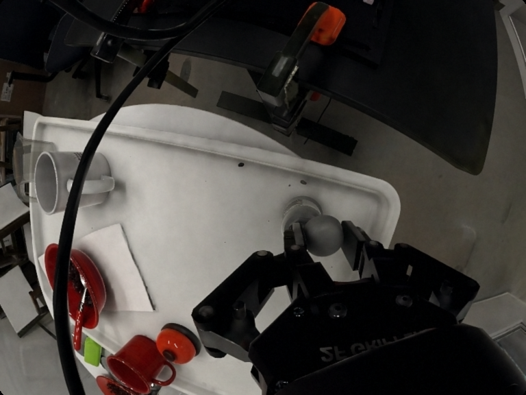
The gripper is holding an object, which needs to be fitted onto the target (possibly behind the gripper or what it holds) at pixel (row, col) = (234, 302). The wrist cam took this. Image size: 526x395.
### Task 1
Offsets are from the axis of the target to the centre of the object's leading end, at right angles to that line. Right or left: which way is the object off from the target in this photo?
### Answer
It's off to the right.

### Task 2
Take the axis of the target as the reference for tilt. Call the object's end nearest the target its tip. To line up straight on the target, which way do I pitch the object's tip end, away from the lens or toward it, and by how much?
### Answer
Away from the lens, 15°
